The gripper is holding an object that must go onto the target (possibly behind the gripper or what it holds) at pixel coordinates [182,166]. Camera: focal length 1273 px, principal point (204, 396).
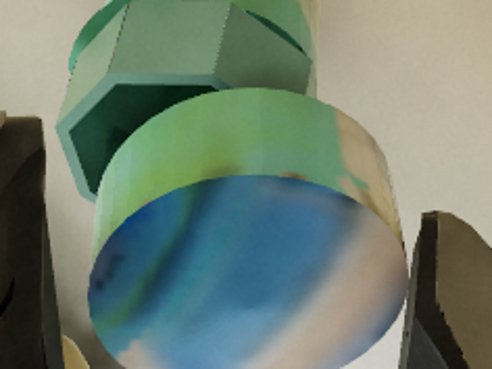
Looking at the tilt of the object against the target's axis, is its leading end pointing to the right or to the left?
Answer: left
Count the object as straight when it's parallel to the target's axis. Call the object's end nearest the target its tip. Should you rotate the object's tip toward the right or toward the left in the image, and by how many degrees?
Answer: Toward the right, 6°
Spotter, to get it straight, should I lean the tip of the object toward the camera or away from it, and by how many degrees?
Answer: Toward the camera, 11°
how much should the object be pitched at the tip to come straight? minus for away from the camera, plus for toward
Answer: +11°
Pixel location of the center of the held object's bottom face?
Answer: (242, 211)
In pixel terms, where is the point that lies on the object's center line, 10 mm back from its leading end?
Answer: (240, 278)
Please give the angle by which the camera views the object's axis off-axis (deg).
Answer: 42 degrees
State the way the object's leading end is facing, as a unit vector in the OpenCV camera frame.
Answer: [0.04, -0.76, 0.64]
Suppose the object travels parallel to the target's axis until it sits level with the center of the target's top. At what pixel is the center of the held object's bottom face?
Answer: (249, 177)
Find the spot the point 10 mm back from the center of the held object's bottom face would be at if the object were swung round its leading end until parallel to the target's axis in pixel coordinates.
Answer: (226, 288)
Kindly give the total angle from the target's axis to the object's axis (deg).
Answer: 12 degrees
